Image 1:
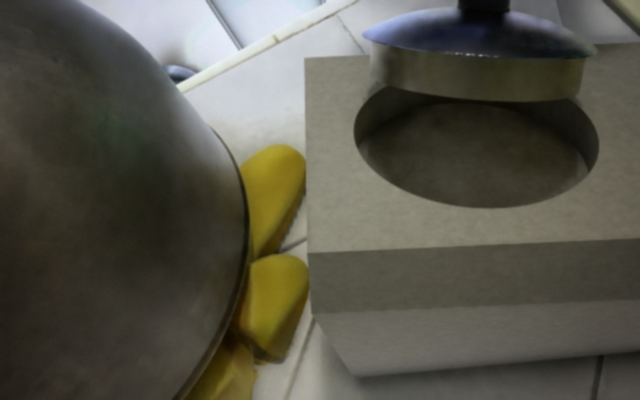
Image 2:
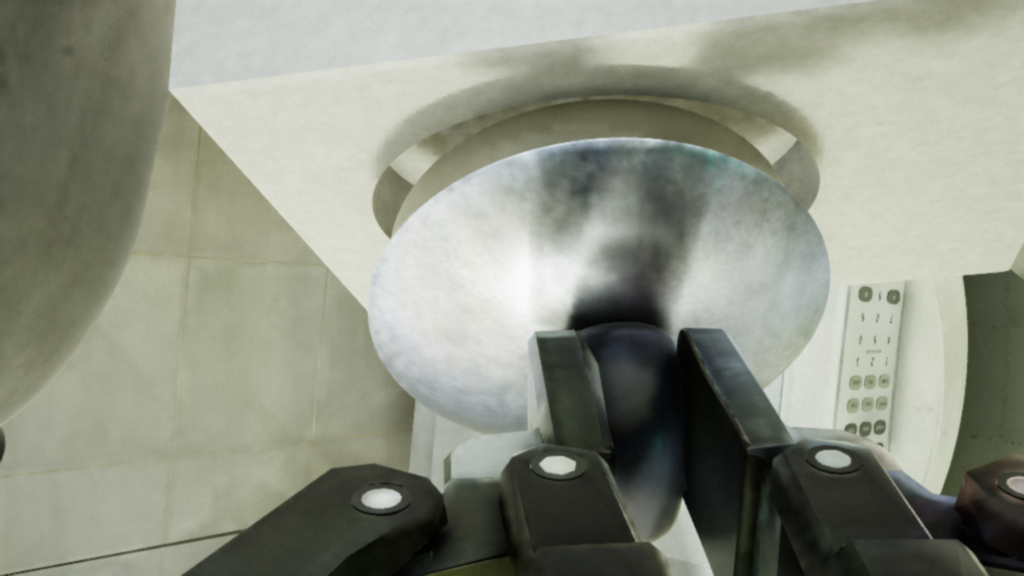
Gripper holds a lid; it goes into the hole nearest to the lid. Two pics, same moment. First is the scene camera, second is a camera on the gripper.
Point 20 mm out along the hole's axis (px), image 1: [479, 76]
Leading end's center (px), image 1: [472, 79]
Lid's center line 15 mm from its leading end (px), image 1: [477, 33]
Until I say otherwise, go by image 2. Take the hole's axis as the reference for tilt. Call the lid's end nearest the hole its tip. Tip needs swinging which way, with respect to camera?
Toward the camera.
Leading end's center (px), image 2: [591, 256]
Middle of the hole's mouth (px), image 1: [473, 129]
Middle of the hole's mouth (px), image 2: [593, 207]
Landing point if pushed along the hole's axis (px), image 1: [468, 114]
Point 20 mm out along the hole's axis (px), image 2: [599, 312]
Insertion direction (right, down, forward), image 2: [-0.03, -0.93, 0.36]
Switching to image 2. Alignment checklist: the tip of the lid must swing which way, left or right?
right
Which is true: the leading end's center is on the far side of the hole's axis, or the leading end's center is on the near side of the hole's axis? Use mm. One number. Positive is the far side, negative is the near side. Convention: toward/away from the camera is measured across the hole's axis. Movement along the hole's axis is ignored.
-9
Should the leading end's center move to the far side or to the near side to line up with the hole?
Far side
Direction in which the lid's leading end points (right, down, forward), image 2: [-0.05, -0.74, 0.67]
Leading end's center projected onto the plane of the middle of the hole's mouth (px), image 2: [587, 185]
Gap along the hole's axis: 13 mm
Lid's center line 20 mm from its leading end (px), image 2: [603, 348]
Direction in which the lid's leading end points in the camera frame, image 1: [-0.05, 0.94, 0.34]
